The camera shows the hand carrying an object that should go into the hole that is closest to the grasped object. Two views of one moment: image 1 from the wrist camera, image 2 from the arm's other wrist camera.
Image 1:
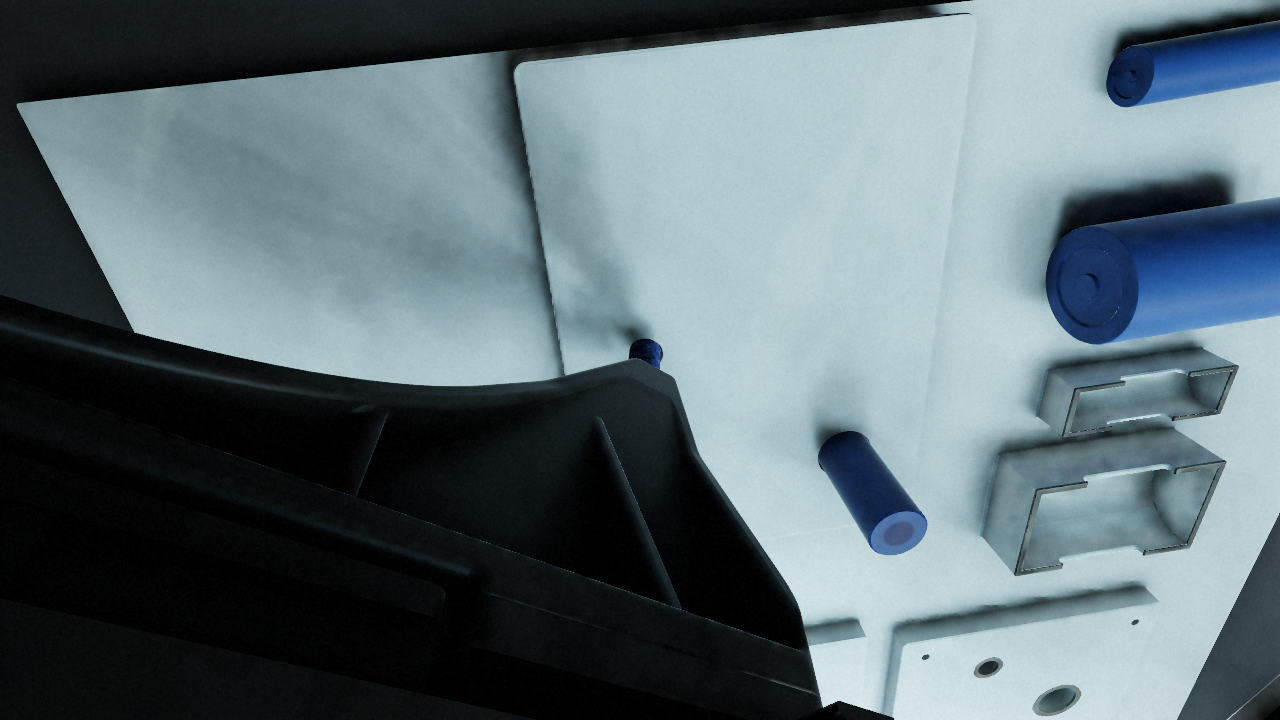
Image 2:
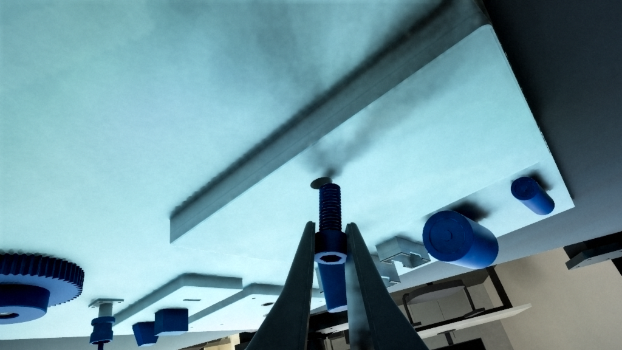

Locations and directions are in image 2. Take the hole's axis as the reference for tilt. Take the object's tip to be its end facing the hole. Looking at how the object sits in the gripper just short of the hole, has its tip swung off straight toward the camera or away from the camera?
Its tip has swung 4° away from the camera.
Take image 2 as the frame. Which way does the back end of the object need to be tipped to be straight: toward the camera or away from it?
The back end needs to be tipped away from the camera.
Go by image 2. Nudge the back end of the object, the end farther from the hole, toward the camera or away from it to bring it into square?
Away from it
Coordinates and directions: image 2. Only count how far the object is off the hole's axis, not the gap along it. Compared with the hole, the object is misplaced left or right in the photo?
Right
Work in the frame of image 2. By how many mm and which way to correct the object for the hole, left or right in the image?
2.7 mm left
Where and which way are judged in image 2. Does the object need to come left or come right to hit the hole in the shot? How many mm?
Left, 2.7 mm
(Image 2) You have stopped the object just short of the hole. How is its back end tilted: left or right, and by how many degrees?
Left, 13°
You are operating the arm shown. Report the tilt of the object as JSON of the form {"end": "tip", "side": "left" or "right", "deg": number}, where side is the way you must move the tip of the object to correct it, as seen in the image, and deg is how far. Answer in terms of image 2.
{"end": "tip", "side": "left", "deg": 13}
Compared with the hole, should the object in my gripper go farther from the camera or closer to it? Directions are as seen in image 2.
It should go farther from the camera.
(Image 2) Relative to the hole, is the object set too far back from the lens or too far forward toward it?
Too far forward toward the lens, 2.3 mm.
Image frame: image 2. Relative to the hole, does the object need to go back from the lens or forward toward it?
Back from the lens, 2.3 mm.
